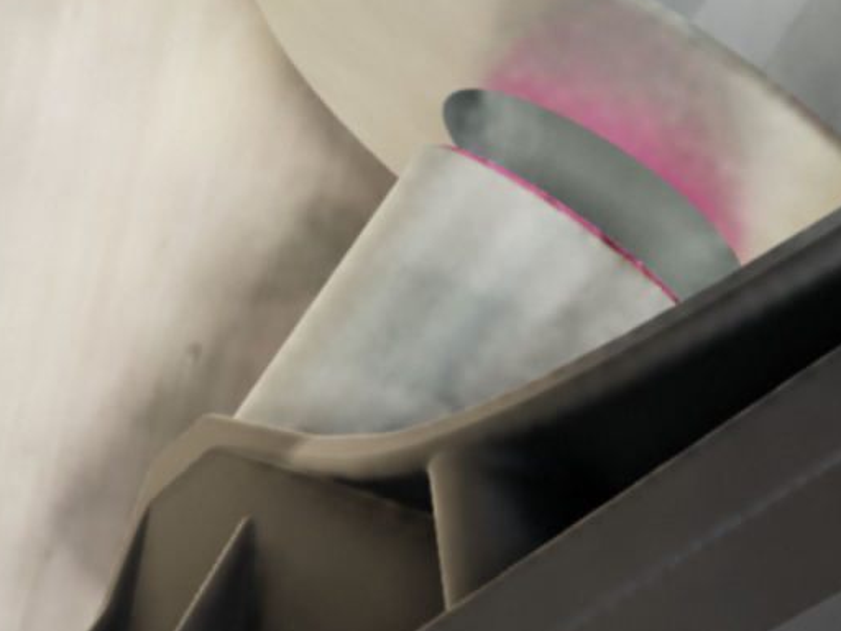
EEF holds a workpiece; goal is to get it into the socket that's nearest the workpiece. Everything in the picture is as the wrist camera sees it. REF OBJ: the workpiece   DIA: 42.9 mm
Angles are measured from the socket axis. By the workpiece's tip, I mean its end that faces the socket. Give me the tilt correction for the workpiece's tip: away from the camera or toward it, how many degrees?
Away from the camera, 6°
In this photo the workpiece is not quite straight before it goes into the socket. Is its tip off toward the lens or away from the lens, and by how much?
Toward the lens, 6°
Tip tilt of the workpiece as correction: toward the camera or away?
As correction, the tip should be tilted 6° away from the camera.
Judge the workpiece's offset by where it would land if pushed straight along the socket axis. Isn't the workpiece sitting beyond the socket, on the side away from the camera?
Yes
